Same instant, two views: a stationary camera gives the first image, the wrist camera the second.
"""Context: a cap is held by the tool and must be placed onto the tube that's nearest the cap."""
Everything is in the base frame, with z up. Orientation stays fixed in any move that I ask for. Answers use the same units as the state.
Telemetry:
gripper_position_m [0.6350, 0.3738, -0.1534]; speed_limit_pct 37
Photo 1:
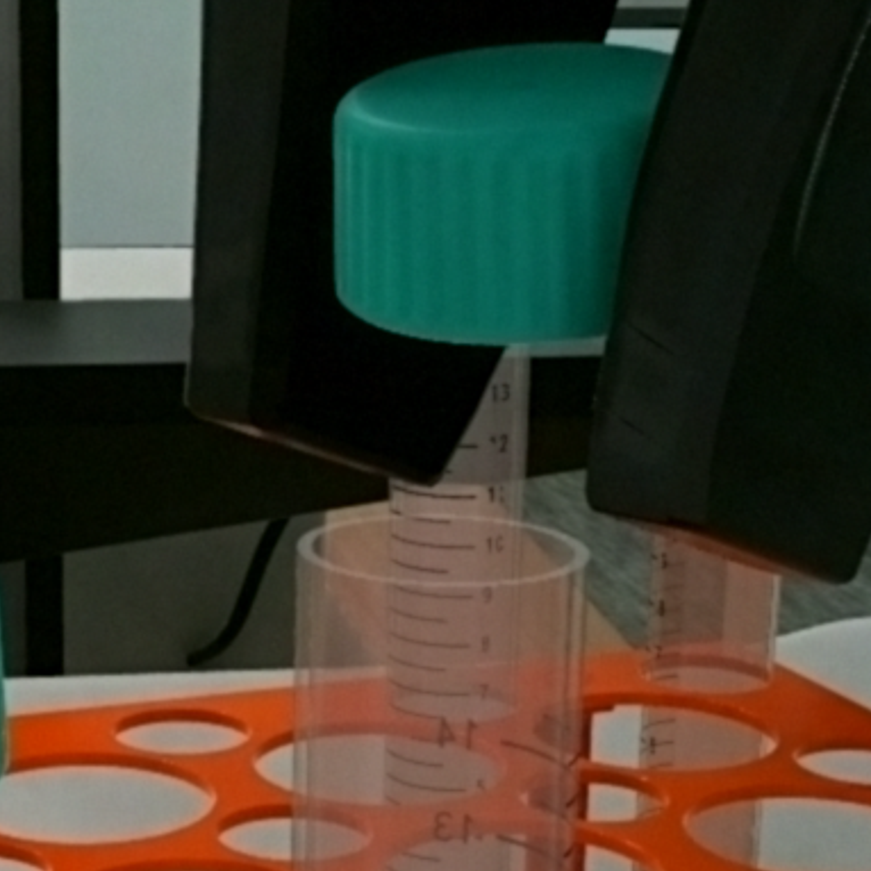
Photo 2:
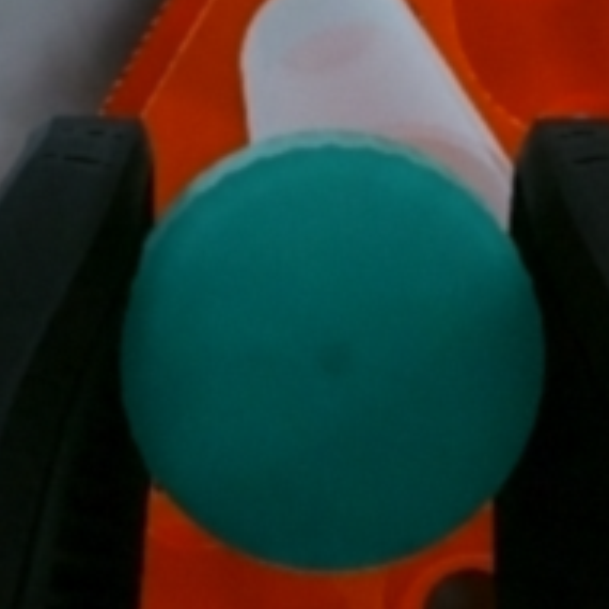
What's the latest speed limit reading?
37%

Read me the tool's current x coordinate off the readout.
0.6350
